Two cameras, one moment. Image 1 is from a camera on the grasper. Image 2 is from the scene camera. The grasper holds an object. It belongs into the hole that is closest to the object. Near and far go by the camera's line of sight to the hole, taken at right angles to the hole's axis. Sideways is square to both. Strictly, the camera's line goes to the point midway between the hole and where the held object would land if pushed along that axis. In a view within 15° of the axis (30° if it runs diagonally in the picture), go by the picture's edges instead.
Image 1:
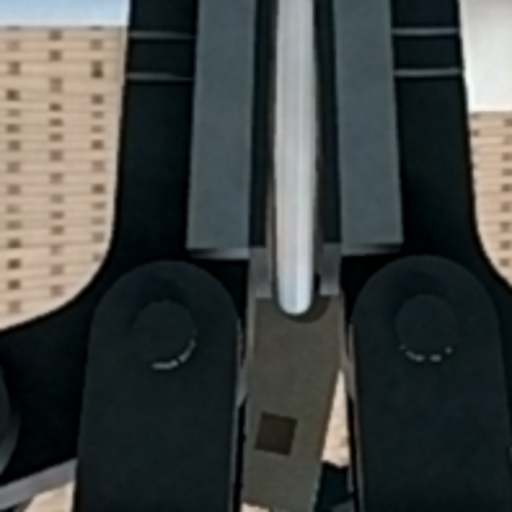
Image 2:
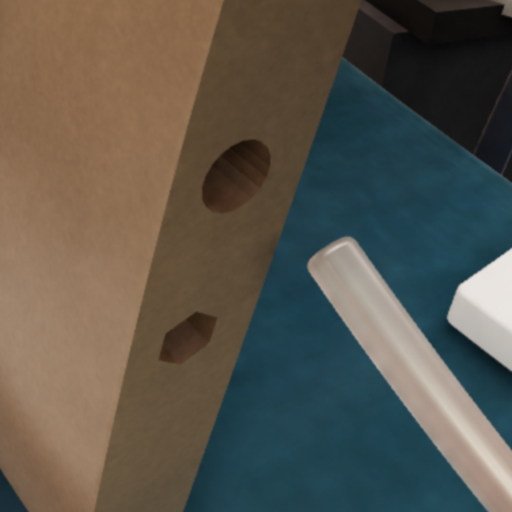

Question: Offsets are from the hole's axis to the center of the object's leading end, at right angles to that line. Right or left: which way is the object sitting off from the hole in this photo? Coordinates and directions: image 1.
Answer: left

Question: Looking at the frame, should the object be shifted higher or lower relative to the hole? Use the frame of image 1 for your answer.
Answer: Lower

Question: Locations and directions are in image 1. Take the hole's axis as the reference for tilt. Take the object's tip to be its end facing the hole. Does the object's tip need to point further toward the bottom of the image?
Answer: No

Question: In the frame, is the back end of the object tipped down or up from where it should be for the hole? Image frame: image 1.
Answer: up
